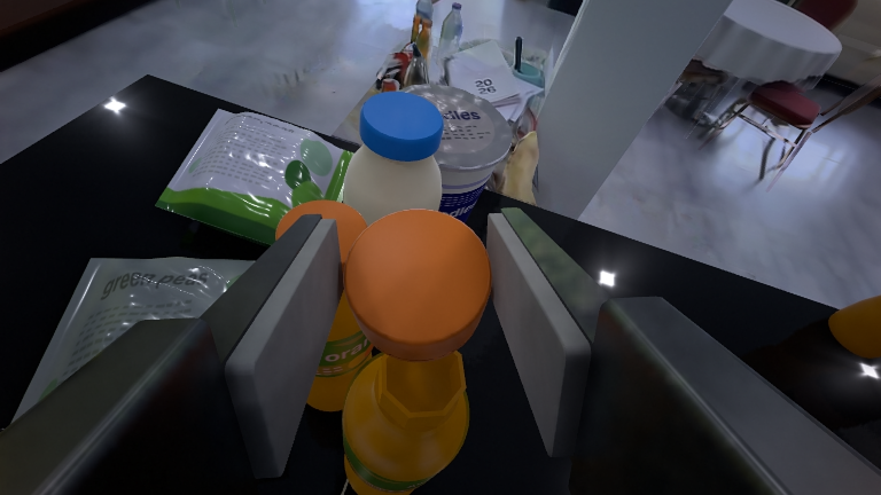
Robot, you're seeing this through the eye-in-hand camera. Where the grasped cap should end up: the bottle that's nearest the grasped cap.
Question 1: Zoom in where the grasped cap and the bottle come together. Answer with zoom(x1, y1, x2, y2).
zoom(260, 190, 550, 480)
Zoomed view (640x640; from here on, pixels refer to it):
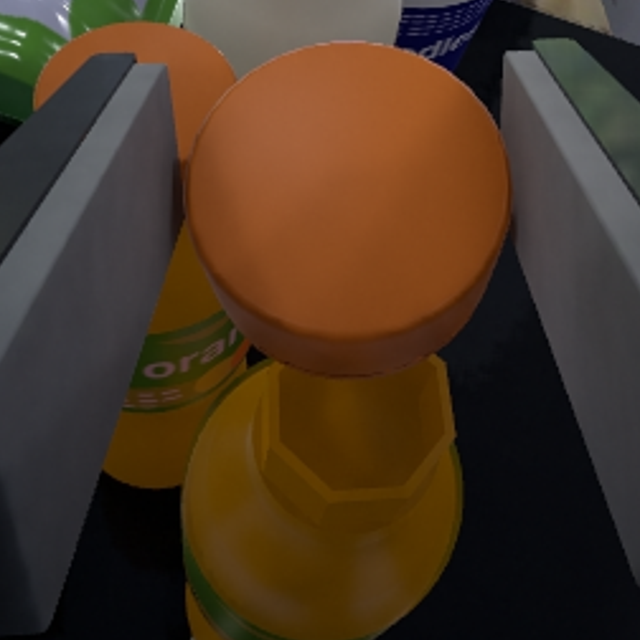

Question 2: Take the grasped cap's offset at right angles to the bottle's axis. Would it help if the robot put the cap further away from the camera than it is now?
No

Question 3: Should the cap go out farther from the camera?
No

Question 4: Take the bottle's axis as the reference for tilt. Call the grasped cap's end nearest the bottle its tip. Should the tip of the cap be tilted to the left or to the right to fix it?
The tip should be tilted to the left.

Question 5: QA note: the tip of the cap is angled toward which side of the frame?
Right

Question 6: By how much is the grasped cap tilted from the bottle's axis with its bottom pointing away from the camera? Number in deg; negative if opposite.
+13

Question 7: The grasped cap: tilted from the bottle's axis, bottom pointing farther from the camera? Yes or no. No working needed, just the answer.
yes
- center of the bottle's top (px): [361, 402]
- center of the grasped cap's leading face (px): [351, 236]
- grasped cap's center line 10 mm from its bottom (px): [350, 204]
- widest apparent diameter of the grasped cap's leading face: 284 px
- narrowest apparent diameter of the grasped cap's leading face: 267 px
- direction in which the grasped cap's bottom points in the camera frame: [-0.04, 0.45, 0.89]
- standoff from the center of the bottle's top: 29.2 mm
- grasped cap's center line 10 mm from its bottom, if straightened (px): [365, 189]
